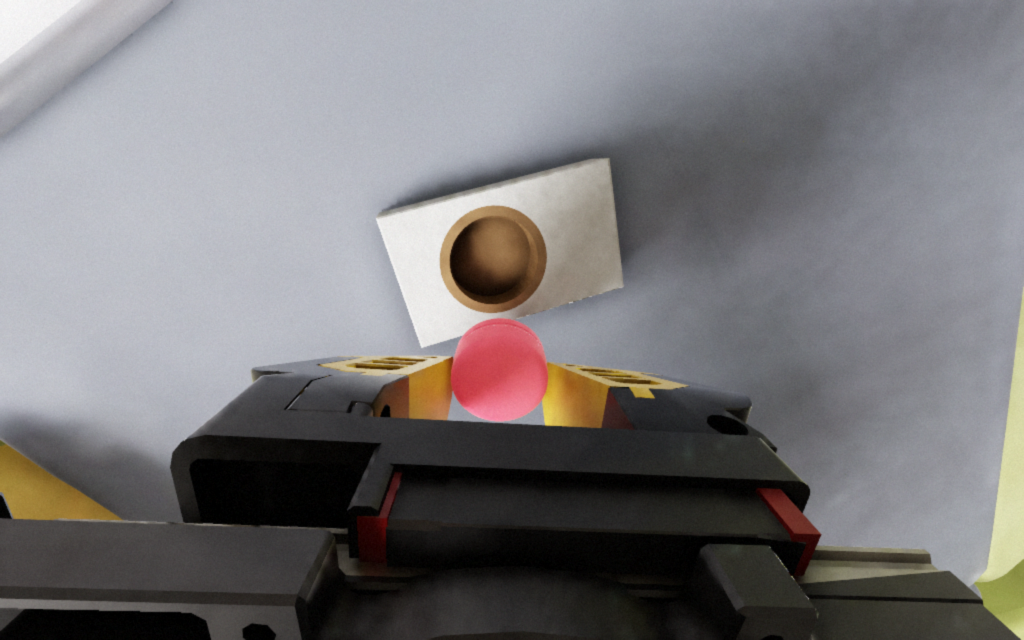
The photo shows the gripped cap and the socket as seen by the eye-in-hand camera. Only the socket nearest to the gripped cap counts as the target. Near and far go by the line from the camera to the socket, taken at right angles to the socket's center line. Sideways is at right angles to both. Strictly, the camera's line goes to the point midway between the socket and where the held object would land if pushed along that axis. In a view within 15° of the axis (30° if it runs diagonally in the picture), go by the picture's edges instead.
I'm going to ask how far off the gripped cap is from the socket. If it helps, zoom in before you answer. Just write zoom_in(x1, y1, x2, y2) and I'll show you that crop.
zoom_in(380, 150, 710, 480)
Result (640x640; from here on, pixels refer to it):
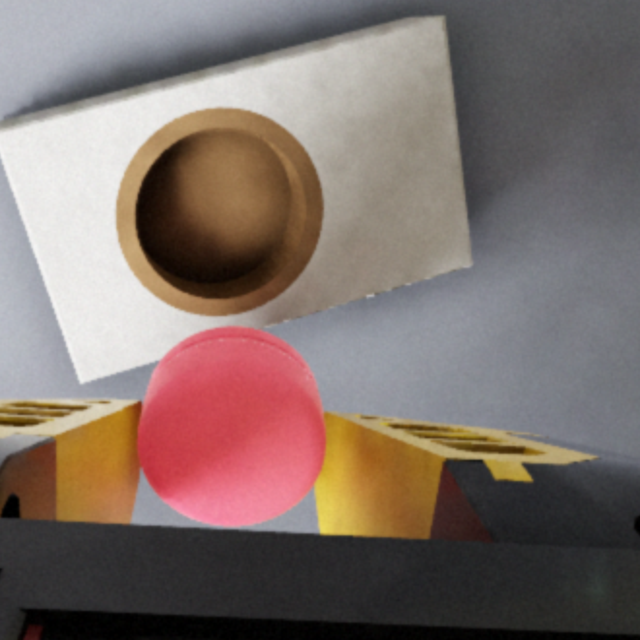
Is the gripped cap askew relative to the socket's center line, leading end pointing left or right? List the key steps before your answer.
Leading end at (233, 404)
10 mm back along its center line: (232, 432)
If it were straight, that would be at (245, 429)
The difference has a component of 12.4 px left
At about 5.91 px/mm, that's 12.4 / 5.91 = 2.1 mm
Its rear end leans asin(2.1 / 10) = 12° that way, so its leading end points right
So: Right
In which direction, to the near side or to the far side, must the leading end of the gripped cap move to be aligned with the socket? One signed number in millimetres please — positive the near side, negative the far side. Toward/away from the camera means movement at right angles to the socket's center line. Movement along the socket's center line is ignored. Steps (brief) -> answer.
Leading end at (233, 404), socket at (222, 216)
Gap along the axis ≈ 16.0 mm
Pushed straight in, it lands at (216, 369)
Its miss has a component of 127.4 px to the far side
Scale that way ≈ 4.84 px/mm
Offset = 127.4 / 4.84 = 26.3 mm
So: 26.3
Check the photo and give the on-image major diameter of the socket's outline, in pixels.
174 px
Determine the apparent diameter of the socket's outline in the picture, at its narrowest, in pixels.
167 px
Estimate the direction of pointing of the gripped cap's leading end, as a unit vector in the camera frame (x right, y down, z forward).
[-0.02, -0.40, 0.92]
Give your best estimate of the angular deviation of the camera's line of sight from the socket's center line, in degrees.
17°
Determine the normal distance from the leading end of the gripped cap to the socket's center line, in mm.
30.8 mm
